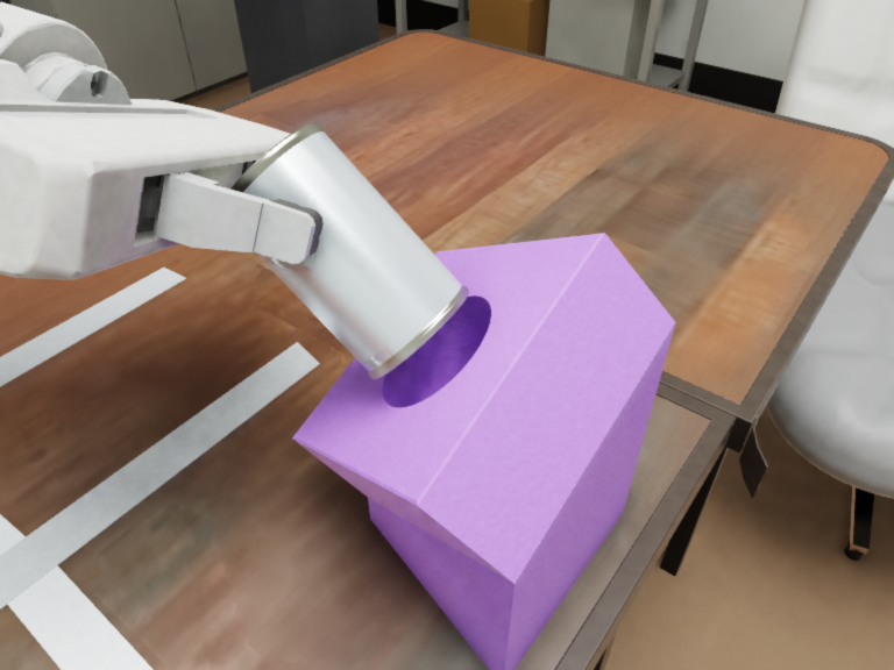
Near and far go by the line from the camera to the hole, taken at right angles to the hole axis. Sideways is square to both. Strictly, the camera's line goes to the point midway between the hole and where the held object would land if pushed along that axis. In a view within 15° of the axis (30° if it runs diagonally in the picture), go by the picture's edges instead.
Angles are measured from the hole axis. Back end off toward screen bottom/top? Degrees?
Toward screen top, 3°

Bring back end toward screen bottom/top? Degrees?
Toward screen bottom, 3°

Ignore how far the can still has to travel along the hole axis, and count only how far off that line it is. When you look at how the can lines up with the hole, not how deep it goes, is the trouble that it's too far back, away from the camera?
Yes

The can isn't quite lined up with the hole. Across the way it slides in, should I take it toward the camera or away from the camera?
toward

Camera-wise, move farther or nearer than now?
Nearer

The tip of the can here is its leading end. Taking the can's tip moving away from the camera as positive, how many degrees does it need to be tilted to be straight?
16°
